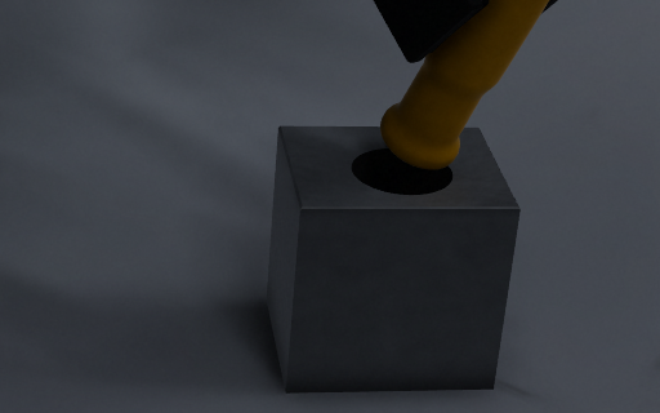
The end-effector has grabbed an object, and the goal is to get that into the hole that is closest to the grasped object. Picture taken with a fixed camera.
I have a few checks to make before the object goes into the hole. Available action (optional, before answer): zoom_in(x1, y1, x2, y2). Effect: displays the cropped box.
zoom_in(250, 0, 580, 330)
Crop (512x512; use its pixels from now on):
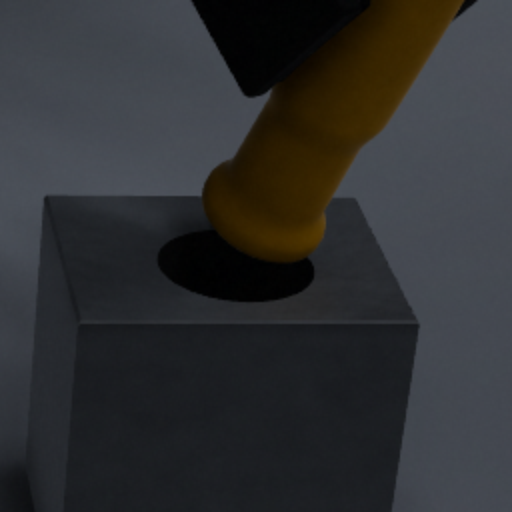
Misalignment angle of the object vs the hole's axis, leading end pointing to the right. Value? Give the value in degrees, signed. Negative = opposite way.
-19
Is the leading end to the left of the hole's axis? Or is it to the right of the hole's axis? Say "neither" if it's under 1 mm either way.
Right
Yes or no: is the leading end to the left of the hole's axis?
No
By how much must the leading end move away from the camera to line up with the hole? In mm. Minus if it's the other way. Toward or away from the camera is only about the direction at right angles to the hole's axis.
-6
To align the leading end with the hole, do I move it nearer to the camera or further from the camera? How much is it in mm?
Nearer, 6 mm
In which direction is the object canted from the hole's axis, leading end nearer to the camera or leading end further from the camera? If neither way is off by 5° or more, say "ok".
Further
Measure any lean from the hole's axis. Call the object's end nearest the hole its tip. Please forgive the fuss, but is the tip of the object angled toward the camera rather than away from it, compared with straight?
No
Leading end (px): (257, 220)
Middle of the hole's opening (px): (235, 265)
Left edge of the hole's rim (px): (157, 256)
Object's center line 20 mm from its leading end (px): (313, 124)
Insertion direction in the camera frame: [-0.08, 0.88, 0.47]
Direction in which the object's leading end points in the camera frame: [-0.37, 0.66, 0.65]
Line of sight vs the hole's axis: 63°
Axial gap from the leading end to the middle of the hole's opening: 5 mm
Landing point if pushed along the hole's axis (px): (254, 248)
